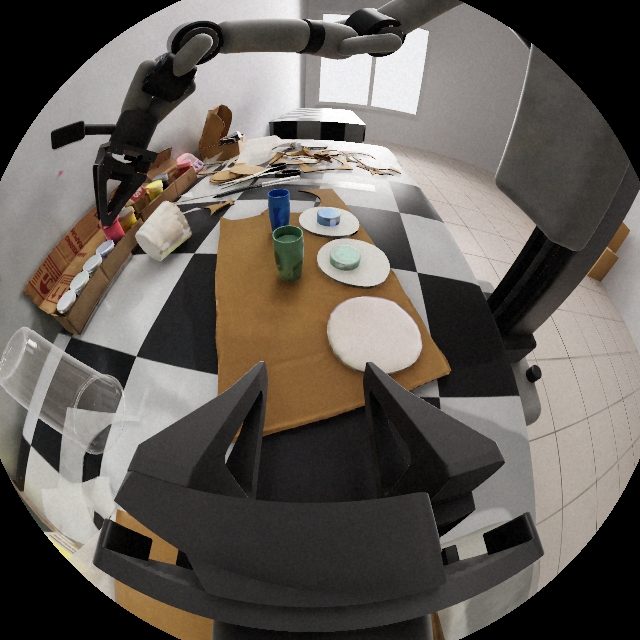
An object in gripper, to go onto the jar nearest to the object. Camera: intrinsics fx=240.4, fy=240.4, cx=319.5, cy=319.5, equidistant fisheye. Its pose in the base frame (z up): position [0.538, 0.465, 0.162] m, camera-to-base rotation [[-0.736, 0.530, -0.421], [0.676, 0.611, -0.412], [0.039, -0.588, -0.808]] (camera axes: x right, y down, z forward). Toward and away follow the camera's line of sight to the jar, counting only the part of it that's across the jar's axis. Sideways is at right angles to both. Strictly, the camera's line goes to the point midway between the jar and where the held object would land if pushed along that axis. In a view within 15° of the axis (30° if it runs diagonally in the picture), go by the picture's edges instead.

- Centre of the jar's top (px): [109, 224]
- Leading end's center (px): [110, 221]
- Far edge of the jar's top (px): [108, 222]
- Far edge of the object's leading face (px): [108, 219]
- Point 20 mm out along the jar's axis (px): [104, 212]
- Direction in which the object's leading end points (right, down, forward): [-0.05, 0.57, 0.82]
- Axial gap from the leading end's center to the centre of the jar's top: 2 mm
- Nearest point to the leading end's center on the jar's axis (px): [109, 223]
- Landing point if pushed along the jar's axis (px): [110, 222]

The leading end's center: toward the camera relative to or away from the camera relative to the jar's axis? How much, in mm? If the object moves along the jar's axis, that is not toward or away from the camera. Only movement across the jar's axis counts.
Hard to tell from this view: somewhere between 6 mm toward and 15 mm away. I'd look again from closer, or from another side.

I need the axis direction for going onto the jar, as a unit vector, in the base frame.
[0.00, 0.00, -1.00]

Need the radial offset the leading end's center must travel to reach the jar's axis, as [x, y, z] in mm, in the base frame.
[1.3, 4.3, 0.0]

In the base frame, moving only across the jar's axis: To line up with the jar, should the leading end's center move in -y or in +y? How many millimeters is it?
Hard to tell from this view: somewhere between 10 mm -y and 8 mm +y. I'd look again from closer, or from another side.

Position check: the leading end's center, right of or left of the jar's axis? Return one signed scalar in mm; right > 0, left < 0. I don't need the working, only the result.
2
